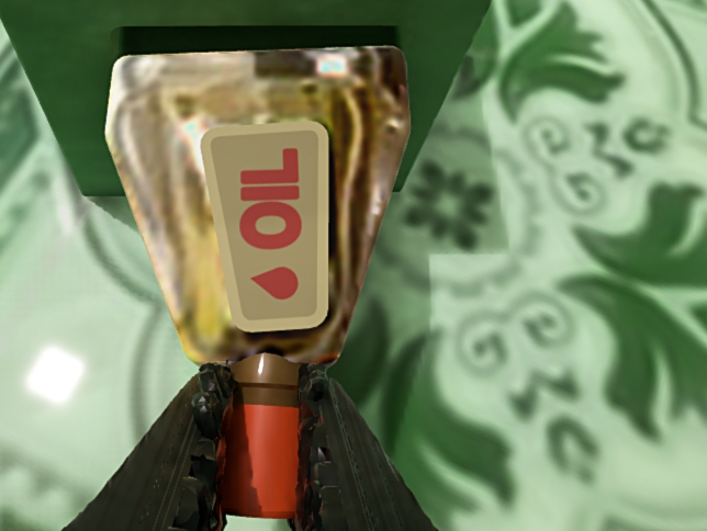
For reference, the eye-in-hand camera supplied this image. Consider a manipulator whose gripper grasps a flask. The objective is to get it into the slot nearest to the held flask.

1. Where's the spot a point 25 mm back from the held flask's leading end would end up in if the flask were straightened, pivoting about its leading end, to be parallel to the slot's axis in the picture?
(264, 219)

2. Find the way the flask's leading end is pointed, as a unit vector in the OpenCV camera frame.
[-0.04, -0.91, 0.40]

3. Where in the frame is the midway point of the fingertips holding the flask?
(263, 409)

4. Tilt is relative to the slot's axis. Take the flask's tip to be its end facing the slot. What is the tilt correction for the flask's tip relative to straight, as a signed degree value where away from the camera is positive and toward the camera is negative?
+5°

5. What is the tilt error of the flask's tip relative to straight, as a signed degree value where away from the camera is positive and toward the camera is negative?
-5°

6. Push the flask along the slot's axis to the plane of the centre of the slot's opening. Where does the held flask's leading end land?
(259, 47)

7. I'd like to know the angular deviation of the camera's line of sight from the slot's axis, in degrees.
56

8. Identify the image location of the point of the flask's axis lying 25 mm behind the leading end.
(264, 224)

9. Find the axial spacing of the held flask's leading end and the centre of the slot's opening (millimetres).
3

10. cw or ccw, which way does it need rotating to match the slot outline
cw

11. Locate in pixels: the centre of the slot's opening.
(262, 49)

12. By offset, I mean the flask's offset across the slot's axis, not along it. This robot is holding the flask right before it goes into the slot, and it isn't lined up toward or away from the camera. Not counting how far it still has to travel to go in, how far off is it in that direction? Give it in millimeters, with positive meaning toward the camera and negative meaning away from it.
+1 mm

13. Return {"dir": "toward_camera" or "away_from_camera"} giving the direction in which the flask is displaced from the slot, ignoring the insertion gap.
{"dir": "toward_camera"}

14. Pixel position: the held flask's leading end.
(259, 62)

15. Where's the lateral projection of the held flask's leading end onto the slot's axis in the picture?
(263, 64)

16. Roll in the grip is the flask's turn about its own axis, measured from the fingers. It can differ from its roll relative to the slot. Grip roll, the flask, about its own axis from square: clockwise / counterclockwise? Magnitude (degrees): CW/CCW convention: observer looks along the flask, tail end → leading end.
2° counterclockwise
